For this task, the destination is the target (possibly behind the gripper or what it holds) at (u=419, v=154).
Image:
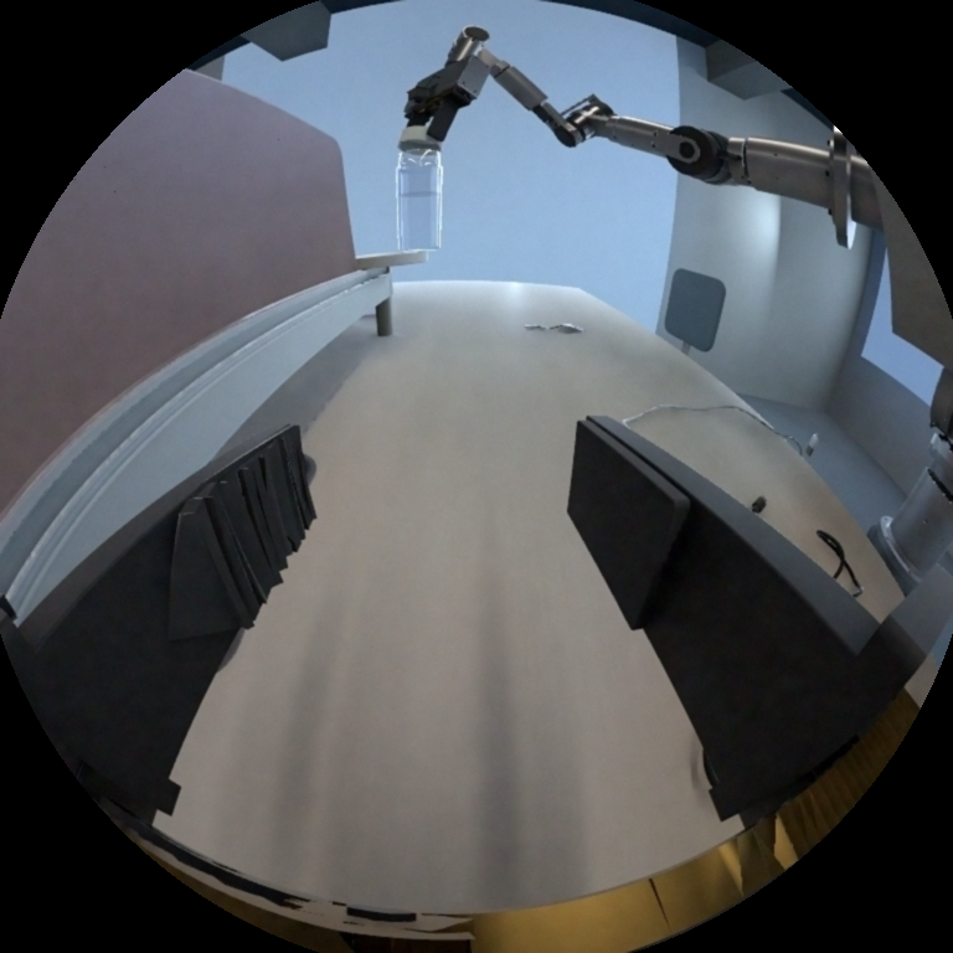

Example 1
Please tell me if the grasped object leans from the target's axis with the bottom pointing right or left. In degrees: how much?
left, 10.2°
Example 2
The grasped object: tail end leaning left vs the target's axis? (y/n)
no
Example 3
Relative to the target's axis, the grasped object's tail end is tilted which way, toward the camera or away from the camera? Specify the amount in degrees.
away, 9.4°
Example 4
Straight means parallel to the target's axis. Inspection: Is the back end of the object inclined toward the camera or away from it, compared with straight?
The back end is inclined 9.4° away from the camera.
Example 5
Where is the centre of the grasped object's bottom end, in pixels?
x=419, y=148
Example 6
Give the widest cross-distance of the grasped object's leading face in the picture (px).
45 px
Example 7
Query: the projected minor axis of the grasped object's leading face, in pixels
16 px
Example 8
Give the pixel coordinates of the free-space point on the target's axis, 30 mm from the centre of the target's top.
x=420, y=138
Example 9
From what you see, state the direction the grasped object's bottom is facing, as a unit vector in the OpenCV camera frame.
[-0.17, 0.87, 0.46]
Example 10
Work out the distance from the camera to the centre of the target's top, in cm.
61.5 cm
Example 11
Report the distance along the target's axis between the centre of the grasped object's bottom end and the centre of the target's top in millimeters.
11.5 mm
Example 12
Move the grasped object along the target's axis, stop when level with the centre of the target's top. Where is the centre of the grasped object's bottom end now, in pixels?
x=419, y=154
